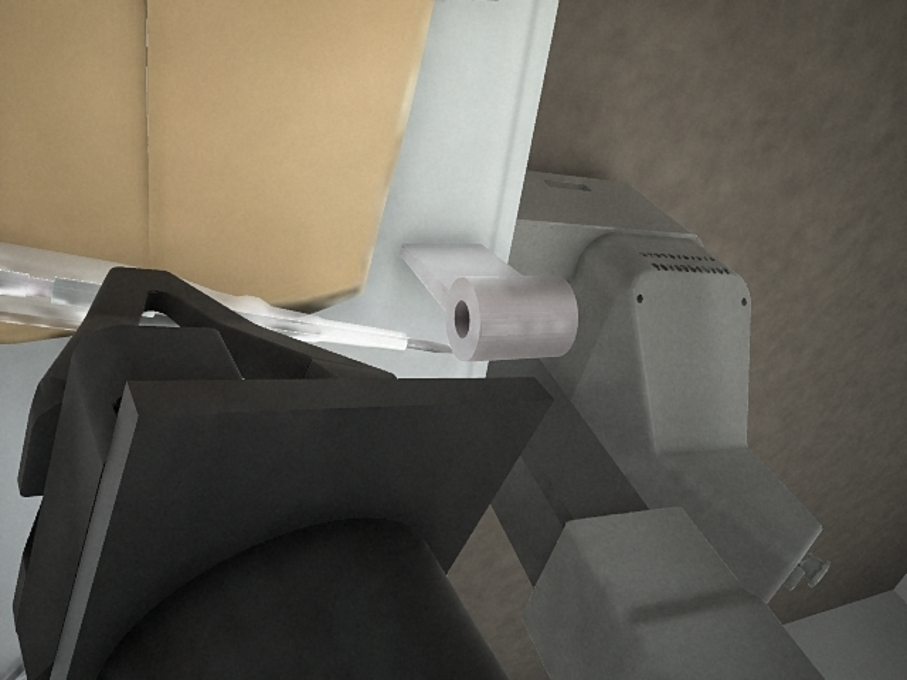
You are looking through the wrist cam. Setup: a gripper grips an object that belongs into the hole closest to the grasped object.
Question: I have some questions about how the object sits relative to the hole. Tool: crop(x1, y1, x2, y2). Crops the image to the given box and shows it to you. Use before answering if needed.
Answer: crop(350, 280, 520, 450)
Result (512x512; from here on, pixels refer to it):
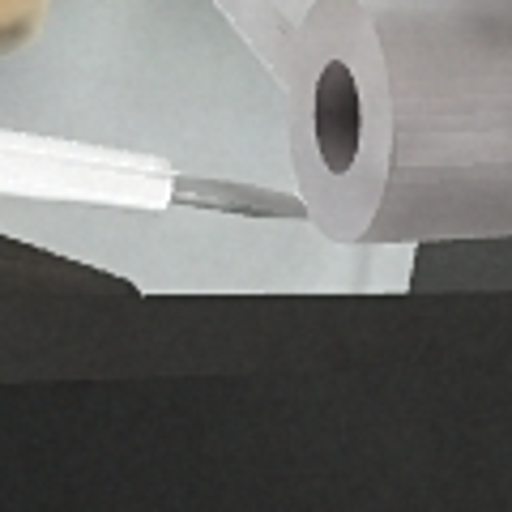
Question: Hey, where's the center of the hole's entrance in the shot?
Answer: (336, 117)
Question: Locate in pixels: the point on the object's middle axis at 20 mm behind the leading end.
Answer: (130, 182)
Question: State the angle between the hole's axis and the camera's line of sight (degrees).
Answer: 66°
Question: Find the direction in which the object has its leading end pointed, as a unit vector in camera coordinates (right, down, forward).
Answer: [0.86, 0.13, 0.49]
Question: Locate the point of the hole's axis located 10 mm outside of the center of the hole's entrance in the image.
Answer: (249, 120)
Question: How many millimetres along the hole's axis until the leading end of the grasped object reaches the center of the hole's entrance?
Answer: 4.5 mm
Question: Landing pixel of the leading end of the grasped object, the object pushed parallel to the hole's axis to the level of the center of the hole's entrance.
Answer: (341, 205)
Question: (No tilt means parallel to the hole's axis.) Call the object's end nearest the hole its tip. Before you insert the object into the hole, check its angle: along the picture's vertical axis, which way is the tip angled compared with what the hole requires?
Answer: Down
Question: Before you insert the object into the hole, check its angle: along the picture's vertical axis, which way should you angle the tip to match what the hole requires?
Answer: Up
